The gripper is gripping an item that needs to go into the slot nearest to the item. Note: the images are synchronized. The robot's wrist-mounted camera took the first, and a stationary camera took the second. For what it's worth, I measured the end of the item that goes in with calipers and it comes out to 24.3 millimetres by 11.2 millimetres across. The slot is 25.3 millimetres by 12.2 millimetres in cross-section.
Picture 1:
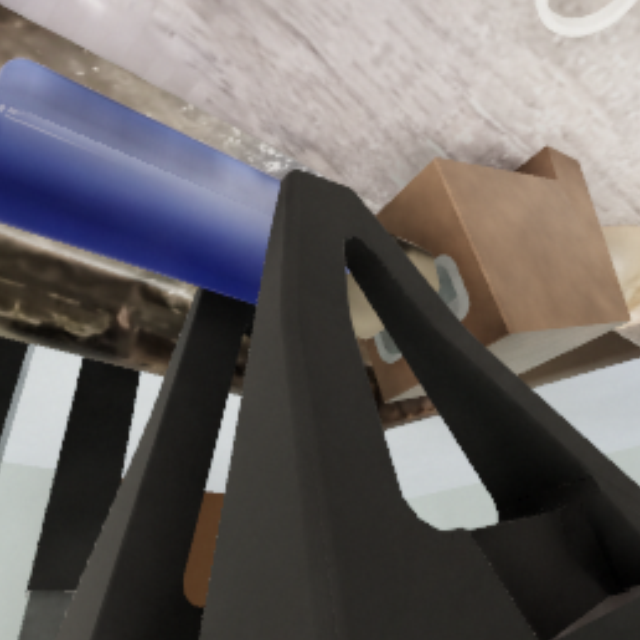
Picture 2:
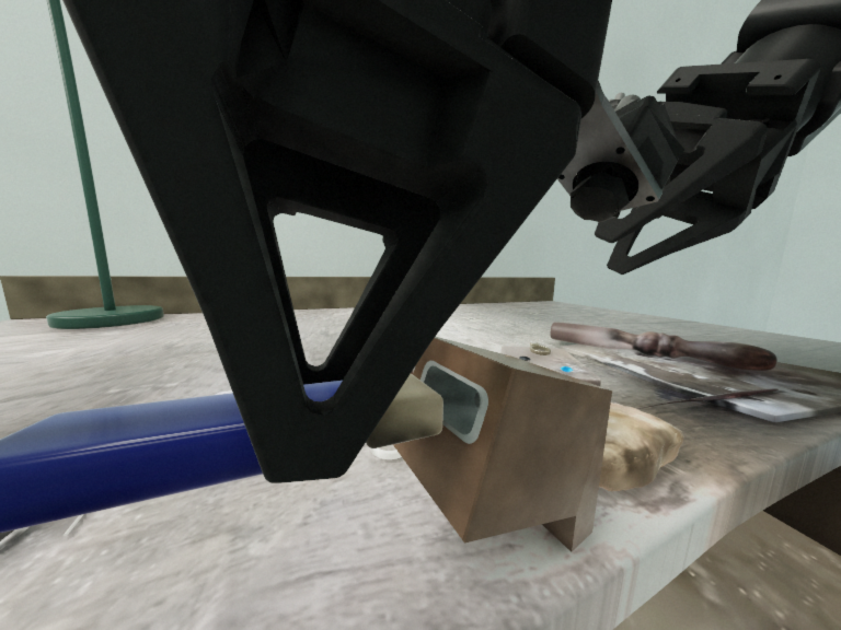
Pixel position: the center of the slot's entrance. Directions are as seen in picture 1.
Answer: [414, 311]
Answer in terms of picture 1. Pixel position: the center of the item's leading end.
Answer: [400, 297]
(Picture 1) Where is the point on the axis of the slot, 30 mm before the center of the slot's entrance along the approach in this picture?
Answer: [300, 317]
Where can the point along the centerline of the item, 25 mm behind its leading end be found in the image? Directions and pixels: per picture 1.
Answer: [306, 259]
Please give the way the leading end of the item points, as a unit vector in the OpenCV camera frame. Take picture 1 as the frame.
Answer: [0.77, 0.30, 0.57]
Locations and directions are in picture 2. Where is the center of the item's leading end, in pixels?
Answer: [426, 400]
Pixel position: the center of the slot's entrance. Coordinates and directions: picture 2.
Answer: [446, 396]
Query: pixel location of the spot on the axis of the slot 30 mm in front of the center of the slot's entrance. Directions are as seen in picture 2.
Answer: [344, 384]
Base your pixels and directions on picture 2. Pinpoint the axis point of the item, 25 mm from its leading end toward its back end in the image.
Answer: [333, 415]
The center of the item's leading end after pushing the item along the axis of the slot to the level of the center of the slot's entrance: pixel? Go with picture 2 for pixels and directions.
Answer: [440, 401]
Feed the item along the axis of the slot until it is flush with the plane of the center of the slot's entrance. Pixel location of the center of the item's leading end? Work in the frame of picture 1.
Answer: [416, 297]
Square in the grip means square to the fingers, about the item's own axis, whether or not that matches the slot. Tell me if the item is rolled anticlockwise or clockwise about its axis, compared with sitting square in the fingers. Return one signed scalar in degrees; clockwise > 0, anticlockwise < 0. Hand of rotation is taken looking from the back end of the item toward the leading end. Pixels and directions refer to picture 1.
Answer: -1
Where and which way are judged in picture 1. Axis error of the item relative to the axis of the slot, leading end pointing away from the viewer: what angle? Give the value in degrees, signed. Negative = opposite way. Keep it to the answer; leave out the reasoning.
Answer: 0
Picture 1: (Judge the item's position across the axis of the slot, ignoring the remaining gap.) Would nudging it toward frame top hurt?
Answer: Yes
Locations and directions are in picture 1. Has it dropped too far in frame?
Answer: No
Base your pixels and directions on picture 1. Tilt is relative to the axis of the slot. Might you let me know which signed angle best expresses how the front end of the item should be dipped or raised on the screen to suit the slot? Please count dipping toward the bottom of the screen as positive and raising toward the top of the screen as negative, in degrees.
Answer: -18°
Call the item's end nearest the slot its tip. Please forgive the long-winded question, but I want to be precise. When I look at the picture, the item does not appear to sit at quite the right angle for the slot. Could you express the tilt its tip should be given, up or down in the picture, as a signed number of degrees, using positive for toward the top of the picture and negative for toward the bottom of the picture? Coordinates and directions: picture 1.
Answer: +18°
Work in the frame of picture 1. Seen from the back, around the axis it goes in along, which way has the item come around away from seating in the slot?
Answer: Counterclockwise
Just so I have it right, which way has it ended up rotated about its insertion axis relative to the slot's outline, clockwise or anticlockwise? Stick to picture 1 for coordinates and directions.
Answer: Anticlockwise
